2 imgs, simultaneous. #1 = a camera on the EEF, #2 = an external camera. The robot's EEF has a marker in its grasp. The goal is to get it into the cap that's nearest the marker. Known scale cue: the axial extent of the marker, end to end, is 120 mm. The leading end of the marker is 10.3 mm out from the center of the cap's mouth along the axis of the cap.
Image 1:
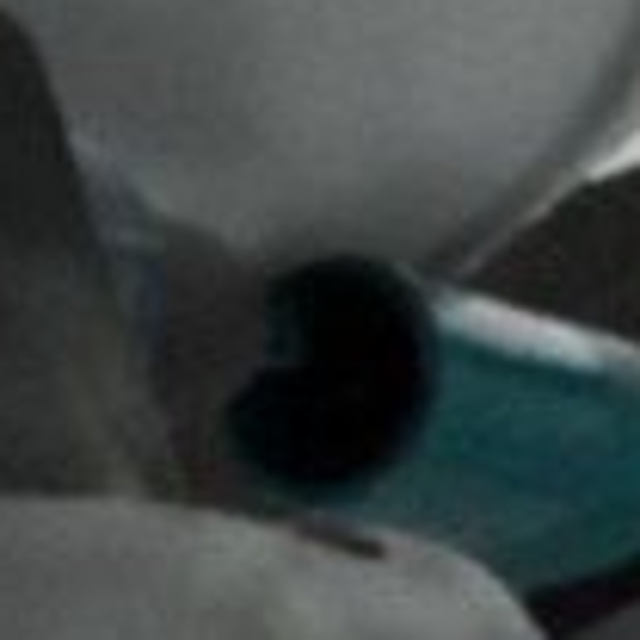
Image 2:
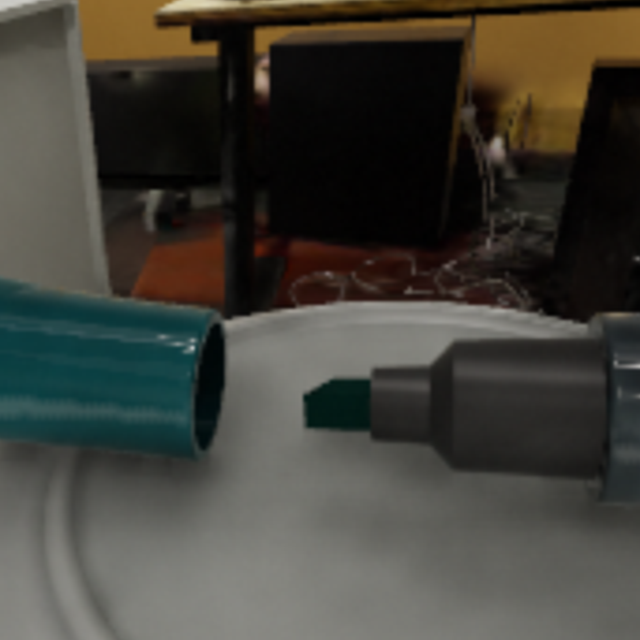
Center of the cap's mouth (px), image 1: [324, 380]
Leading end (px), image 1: [278, 340]
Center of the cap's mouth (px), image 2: [210, 386]
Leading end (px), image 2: [306, 405]
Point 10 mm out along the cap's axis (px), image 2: [306, 397]
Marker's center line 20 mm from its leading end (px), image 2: [538, 411]
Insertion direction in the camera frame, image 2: [-0.94, -0.11, 0.31]
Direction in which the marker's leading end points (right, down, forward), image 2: [-0.92, -0.01, 0.39]
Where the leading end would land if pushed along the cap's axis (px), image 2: [203, 393]
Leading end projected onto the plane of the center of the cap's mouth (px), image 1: [367, 371]
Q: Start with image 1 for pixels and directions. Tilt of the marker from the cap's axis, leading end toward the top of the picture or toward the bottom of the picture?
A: Up
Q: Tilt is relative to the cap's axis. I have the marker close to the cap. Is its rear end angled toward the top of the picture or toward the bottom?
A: Bottom
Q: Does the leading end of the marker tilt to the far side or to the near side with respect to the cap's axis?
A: Far side
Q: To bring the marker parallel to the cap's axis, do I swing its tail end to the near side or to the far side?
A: Far side
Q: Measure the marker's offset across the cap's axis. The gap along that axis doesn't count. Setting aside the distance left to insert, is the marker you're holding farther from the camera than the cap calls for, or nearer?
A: Nearer
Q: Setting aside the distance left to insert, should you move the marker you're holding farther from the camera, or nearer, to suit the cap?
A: Farther
